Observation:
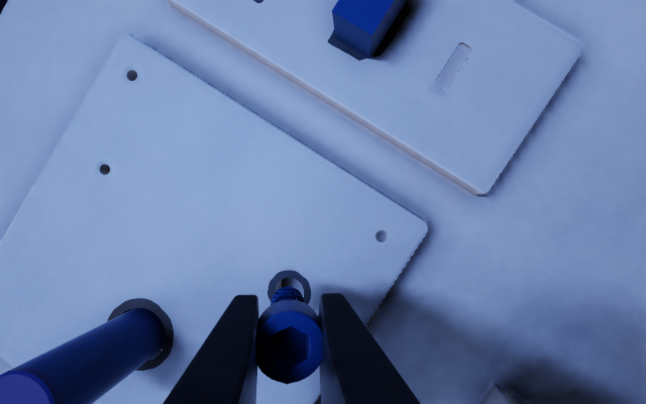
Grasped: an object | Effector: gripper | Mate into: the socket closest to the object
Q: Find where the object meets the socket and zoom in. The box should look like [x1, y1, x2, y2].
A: [200, 230, 360, 390]
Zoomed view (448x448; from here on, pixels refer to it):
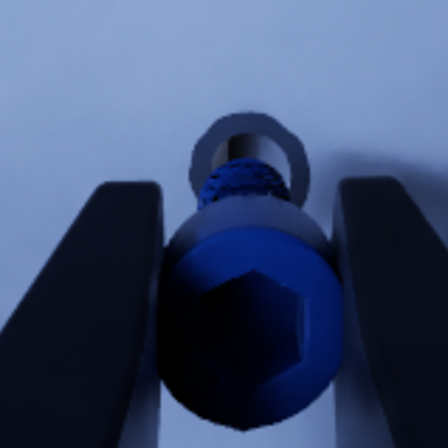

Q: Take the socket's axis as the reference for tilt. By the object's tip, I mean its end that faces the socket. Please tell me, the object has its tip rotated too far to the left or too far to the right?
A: Too far to the left.

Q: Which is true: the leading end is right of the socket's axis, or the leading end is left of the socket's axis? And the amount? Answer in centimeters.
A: 0.28 cm right

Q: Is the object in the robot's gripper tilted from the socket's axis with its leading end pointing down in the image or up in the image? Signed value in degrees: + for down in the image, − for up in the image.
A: +0.3

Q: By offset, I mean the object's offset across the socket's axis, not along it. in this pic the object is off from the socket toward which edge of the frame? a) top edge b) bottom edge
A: a

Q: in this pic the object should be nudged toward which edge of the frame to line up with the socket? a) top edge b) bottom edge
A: b

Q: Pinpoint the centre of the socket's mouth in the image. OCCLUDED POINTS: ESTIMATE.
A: (249, 174)

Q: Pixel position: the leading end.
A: (244, 202)

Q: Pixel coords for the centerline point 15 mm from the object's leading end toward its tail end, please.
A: (246, 258)

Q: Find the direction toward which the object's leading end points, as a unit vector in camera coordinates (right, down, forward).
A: [-0.11, -0.01, 0.99]

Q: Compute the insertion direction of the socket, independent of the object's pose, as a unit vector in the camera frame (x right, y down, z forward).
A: [0.09, -0.01, 1.00]

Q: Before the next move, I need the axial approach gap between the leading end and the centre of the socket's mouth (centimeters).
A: 1.78

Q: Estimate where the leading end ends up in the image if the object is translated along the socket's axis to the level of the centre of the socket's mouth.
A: (275, 154)
